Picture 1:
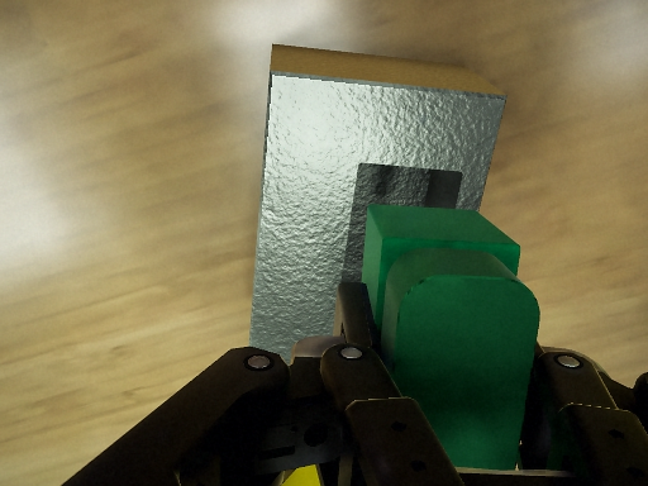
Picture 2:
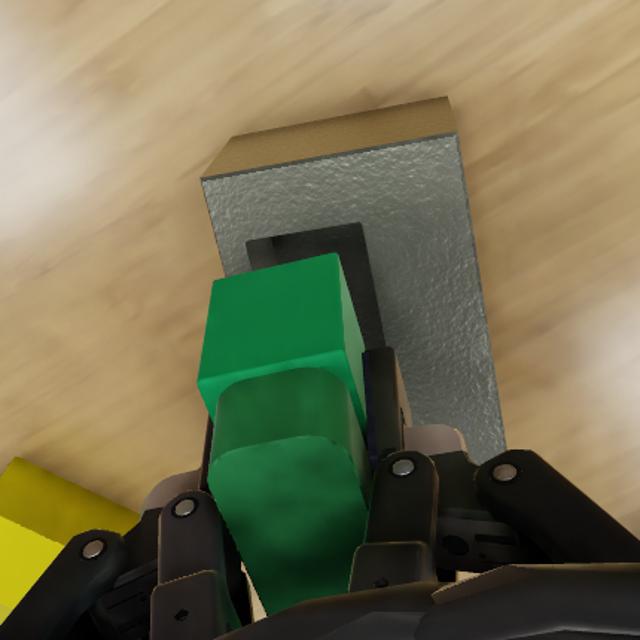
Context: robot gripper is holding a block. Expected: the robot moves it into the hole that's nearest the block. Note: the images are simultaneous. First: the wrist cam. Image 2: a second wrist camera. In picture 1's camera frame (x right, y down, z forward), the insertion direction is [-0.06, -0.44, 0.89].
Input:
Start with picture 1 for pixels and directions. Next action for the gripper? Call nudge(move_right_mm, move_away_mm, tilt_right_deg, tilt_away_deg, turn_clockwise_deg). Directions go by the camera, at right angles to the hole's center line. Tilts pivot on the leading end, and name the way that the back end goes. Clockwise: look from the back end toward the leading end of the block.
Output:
nudge(0.0, -4.5, -2, 12, 3)
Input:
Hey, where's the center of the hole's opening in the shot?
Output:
(394, 260)
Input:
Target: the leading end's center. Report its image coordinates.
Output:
(411, 311)
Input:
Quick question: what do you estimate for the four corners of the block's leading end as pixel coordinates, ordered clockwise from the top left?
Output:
(367, 203), (477, 210), (452, 410), (351, 405)
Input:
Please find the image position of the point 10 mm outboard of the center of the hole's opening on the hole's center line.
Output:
(399, 275)
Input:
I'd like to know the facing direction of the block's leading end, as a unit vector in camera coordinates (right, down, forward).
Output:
[-0.02, -0.26, 0.97]
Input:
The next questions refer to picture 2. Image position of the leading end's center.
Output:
(307, 366)
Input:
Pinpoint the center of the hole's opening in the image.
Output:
(325, 337)
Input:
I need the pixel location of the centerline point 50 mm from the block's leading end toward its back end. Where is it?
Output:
(309, 519)
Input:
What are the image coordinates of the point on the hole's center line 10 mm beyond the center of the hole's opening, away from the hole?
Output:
(322, 353)
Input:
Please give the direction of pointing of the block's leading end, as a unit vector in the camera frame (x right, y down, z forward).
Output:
[0.01, -0.51, 0.86]
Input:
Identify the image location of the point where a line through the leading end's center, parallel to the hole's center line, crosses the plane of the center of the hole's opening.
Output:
(315, 325)
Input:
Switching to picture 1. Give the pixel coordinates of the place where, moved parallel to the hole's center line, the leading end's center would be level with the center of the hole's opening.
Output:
(398, 271)
